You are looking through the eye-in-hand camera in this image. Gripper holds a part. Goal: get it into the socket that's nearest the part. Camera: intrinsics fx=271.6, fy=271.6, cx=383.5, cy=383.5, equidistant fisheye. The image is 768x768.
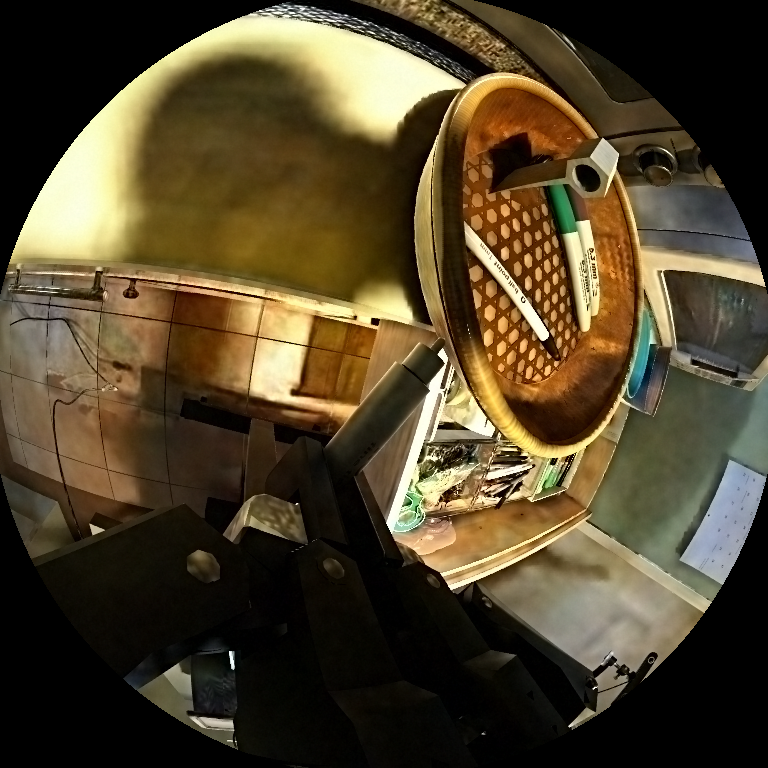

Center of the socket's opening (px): (586, 178)
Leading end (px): (444, 338)
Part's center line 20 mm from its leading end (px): (396, 395)
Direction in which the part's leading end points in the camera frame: [0.65, -0.76, -0.03]
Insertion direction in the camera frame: [0.64, -0.77, 0.06]
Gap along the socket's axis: 112.1 mm
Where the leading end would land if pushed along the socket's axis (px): (571, 174)
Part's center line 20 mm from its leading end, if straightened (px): (397, 395)
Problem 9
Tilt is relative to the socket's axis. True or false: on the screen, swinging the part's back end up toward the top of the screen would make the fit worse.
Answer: False
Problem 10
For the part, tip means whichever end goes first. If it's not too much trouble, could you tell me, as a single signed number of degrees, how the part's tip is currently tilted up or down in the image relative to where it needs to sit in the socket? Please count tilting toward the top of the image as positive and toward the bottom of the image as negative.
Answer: +5°
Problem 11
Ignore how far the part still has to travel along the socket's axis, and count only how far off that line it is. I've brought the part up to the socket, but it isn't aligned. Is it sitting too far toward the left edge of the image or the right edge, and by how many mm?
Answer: The left edge, 6.5 mm
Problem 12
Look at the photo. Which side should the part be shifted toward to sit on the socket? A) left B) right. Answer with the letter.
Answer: B
